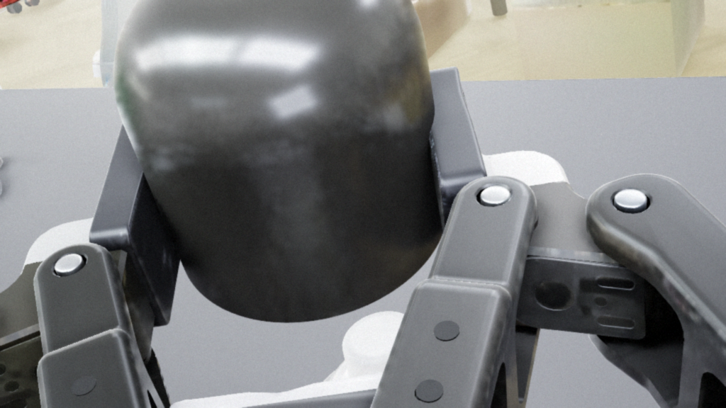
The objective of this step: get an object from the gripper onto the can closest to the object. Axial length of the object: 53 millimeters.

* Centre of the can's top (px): (378,334)
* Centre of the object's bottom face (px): (312,216)
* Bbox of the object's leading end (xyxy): [181, 130, 447, 323]
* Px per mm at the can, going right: 4.7
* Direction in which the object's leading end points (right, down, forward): [0.16, 0.72, 0.67]
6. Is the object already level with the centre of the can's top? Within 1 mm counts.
No
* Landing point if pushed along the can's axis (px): (357,342)
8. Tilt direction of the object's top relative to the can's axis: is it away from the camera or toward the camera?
Toward
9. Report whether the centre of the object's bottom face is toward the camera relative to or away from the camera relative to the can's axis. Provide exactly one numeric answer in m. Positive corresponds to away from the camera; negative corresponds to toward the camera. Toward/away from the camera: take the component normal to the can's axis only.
0.000
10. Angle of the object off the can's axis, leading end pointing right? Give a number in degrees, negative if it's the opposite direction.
-3
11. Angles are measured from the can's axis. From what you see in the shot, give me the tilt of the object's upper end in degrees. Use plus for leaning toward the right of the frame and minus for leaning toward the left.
3°
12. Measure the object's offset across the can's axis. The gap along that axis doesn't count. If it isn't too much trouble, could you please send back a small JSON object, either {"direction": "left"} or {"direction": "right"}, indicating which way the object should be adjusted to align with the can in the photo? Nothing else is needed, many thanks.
{"direction": "right"}
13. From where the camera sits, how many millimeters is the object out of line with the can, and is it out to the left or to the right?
5 mm, to the left
